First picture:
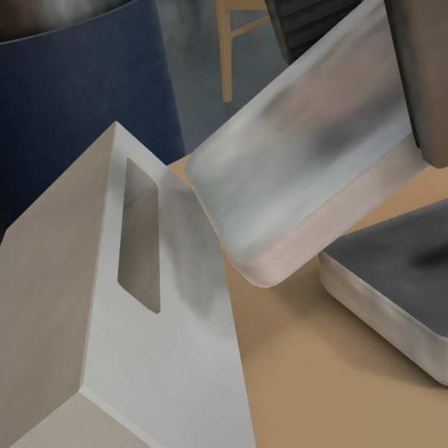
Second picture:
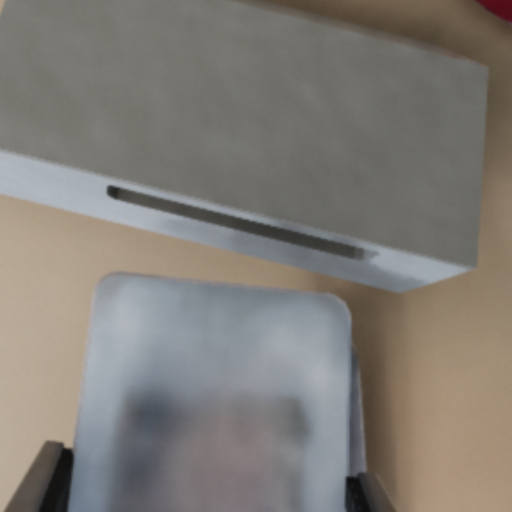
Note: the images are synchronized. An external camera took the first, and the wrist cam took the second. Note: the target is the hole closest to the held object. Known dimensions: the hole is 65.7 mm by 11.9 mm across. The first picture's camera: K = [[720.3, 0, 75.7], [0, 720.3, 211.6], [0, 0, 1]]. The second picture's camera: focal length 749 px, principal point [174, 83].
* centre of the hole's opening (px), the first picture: [141, 224]
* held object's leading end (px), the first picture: [213, 221]
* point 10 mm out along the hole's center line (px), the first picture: [171, 197]
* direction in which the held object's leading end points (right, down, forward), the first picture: [-0.72, 0.65, 0.25]
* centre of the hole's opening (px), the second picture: [240, 224]
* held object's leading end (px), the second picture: [222, 283]
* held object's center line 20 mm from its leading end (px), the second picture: [216, 369]
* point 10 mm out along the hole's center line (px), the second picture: [232, 265]
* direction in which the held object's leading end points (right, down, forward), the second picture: [0.10, -0.94, 0.33]
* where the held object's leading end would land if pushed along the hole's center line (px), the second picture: [232, 234]
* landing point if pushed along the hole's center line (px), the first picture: [175, 253]

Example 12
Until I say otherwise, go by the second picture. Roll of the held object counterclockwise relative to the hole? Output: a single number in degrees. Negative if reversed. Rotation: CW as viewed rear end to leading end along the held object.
5

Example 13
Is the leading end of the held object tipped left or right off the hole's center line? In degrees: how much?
7° left

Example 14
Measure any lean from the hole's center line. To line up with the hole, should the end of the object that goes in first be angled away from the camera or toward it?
away

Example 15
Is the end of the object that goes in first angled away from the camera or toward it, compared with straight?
toward

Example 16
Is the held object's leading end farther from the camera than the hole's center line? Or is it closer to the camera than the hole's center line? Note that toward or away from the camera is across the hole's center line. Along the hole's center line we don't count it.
farther

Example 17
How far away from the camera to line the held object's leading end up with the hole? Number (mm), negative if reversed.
-11.3
